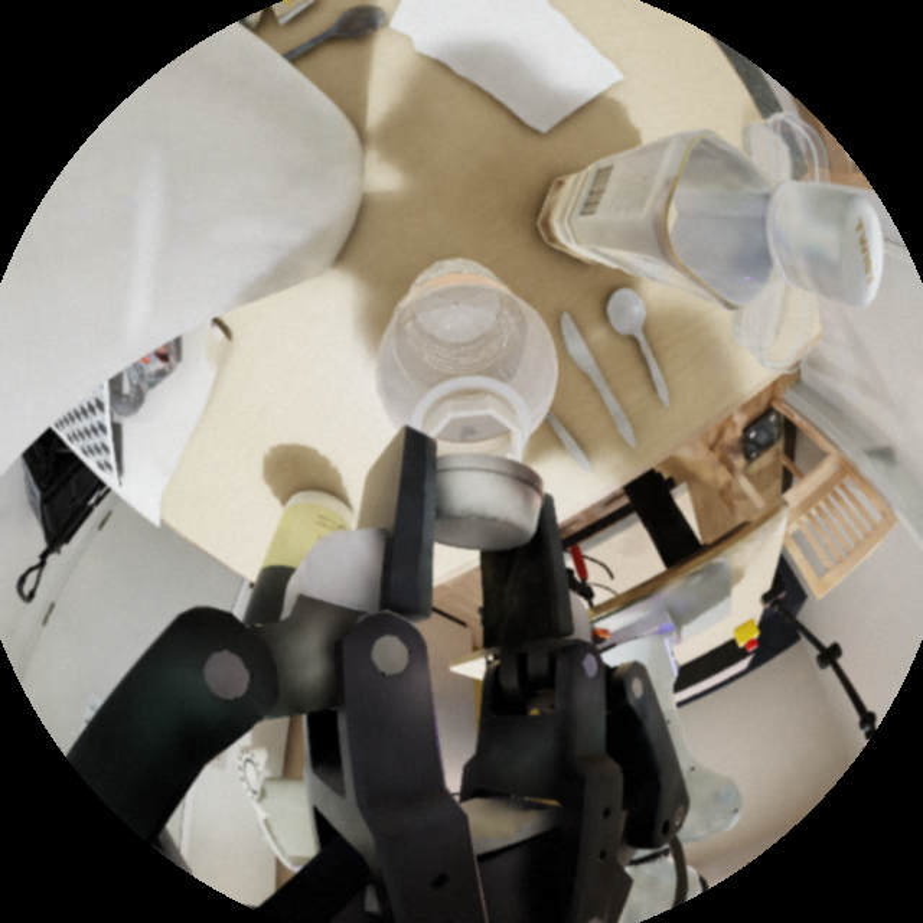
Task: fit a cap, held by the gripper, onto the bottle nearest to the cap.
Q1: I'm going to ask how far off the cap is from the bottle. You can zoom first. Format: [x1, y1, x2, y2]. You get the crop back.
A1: [370, 360, 600, 590]
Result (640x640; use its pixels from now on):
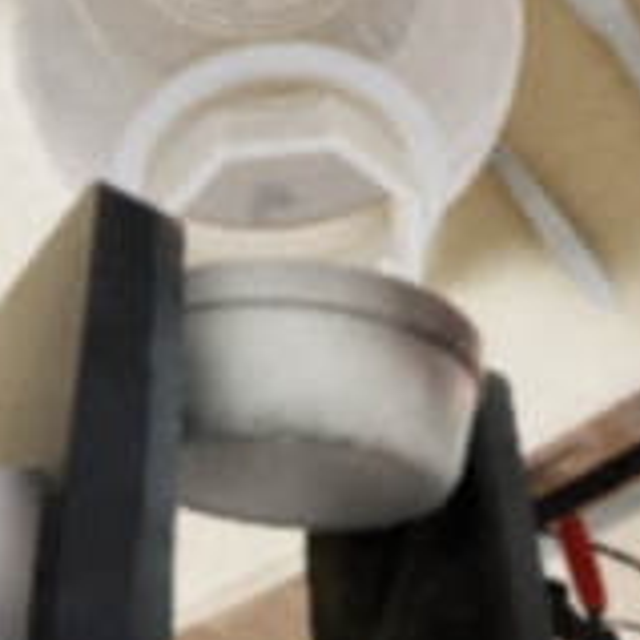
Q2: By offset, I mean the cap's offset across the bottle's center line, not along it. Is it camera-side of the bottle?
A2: No.
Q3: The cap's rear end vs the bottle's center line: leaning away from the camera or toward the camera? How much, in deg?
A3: 22.1° away
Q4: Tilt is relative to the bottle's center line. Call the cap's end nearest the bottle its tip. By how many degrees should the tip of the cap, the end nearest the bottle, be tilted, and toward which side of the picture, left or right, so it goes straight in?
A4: 11.2° to the left
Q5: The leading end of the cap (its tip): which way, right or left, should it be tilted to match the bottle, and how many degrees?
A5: Left, 11.2°
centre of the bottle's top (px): (288, 257)
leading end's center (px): (296, 352)
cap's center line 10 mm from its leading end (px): (284, 470)
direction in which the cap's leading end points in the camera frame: [0.11, -0.86, 0.49]
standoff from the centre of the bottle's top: 8 mm
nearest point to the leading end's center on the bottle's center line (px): (295, 316)
